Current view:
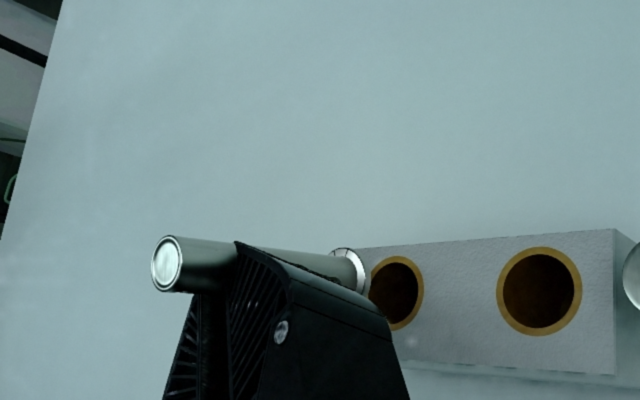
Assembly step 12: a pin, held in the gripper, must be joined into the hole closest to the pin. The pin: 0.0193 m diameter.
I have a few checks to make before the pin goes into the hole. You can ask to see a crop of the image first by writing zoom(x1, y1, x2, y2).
zoom(120, 30, 490, 400)
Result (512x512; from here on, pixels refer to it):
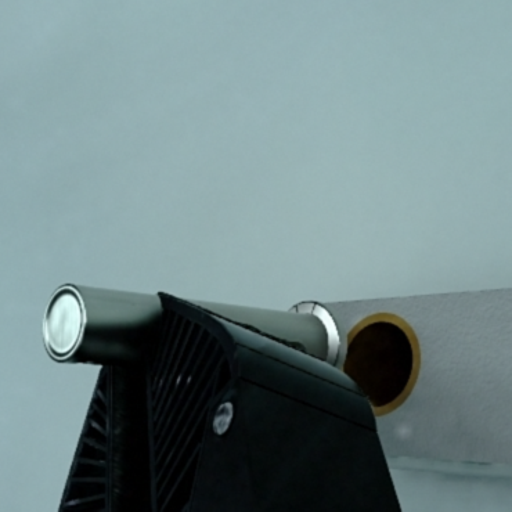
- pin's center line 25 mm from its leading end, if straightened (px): (233, 320)
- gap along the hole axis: 23.0 mm
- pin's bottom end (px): (314, 345)
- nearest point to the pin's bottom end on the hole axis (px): (313, 344)
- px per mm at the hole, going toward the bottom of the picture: 4.2
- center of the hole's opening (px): (376, 363)
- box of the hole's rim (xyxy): [343, 321, 412, 407]
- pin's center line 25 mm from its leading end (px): (231, 338)
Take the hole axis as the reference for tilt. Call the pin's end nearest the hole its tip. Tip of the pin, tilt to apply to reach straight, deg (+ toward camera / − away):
2°
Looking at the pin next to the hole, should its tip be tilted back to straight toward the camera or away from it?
Its tip should be tilted back toward the camera.
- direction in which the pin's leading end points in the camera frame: [0.70, 0.15, 0.70]
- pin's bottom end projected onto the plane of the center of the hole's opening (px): (378, 365)
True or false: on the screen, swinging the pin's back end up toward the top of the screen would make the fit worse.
False
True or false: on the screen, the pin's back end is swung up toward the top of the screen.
False
